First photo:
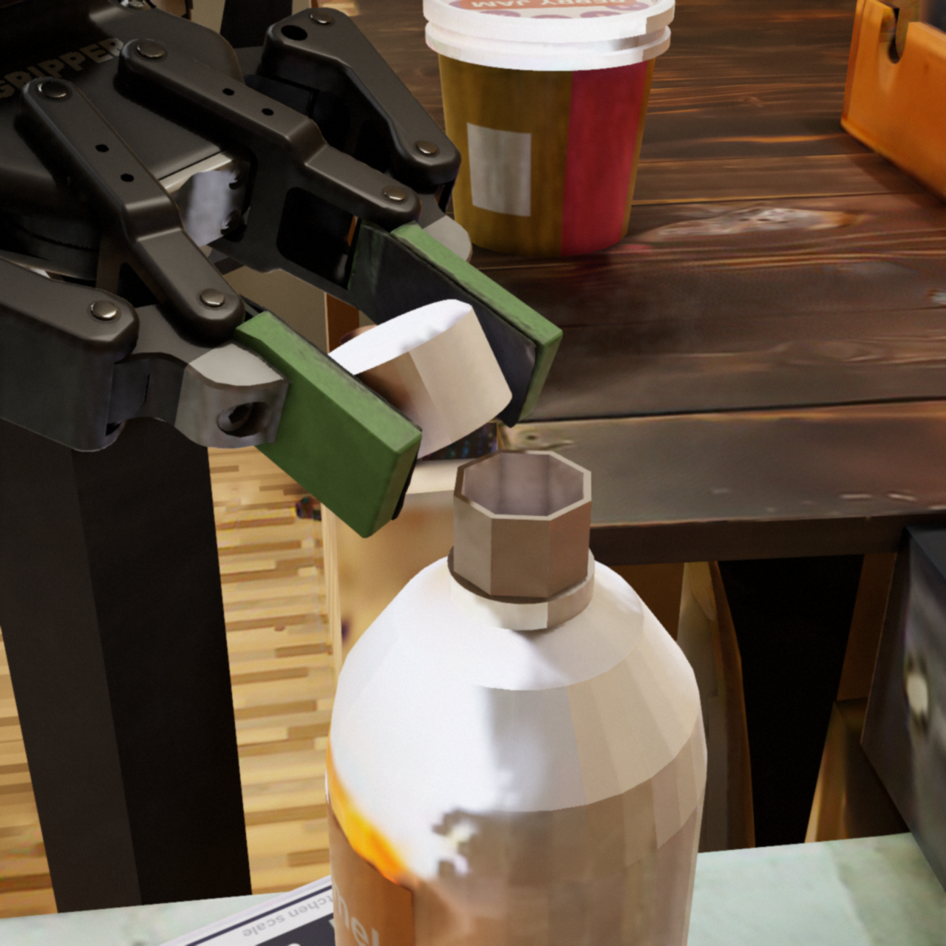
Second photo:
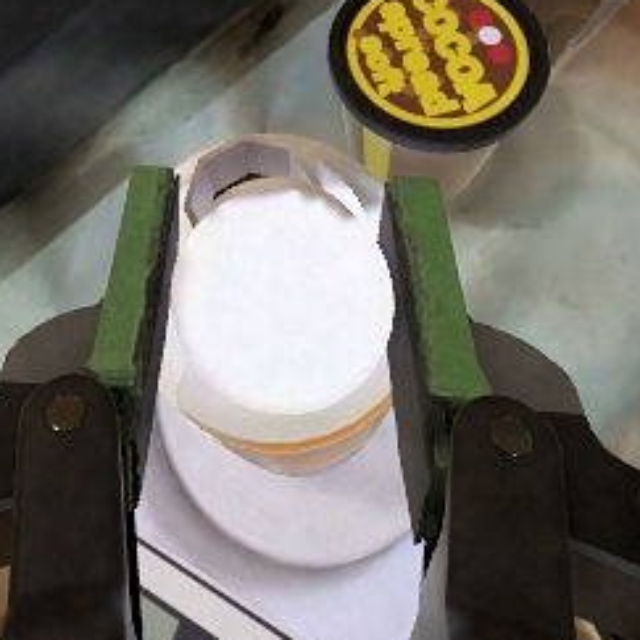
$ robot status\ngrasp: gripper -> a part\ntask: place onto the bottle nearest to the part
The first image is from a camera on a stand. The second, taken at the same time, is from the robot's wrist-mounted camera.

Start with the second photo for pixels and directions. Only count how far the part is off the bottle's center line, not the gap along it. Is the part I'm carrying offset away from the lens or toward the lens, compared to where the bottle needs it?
It's offset toward the lens.
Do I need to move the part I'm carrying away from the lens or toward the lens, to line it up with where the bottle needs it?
I need to move it away from the lens.
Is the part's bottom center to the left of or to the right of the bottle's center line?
right
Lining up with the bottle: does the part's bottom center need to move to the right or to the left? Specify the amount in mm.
left, 1.7 mm
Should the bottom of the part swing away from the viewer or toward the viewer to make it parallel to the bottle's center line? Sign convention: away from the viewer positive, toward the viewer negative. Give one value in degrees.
-28
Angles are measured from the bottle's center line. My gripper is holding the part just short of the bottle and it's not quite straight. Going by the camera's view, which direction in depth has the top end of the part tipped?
Toward the camera
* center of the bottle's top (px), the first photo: (523, 483)
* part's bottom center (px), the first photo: (432, 430)
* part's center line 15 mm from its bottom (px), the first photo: (398, 359)
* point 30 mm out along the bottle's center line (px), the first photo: (526, 338)
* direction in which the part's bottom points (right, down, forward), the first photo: [0.41, 0.87, 0.26]
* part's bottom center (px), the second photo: (278, 272)
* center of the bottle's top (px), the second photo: (252, 196)
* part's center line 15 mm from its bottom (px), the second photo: (280, 294)
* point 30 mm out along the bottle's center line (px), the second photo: (236, 129)
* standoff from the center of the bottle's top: 8.3 mm
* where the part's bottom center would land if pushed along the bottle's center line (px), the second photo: (280, 284)
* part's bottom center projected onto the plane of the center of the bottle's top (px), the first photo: (433, 468)
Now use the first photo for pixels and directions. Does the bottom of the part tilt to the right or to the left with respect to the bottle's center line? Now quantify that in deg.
right, 25°
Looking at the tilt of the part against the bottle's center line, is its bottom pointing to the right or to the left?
right
